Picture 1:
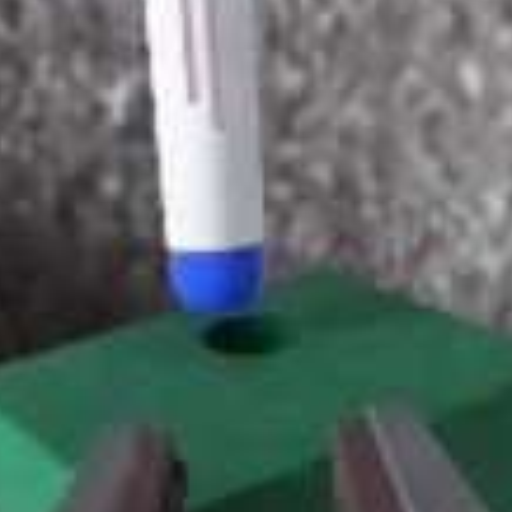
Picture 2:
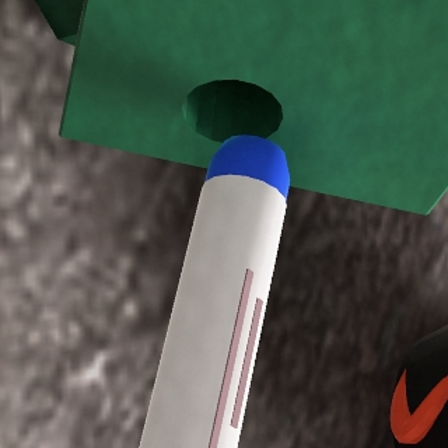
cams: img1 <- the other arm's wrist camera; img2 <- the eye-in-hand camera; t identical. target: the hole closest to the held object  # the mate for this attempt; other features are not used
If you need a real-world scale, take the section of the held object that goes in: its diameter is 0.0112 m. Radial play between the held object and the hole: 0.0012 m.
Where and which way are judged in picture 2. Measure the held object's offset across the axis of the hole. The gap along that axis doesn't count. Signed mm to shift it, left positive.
3.5 mm
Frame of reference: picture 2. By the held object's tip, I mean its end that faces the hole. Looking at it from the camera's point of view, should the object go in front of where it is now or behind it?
front
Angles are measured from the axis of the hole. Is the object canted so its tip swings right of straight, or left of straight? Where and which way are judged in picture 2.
Right
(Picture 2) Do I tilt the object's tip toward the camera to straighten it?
No.
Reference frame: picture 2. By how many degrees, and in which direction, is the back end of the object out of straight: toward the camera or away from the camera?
6°, away from the camera
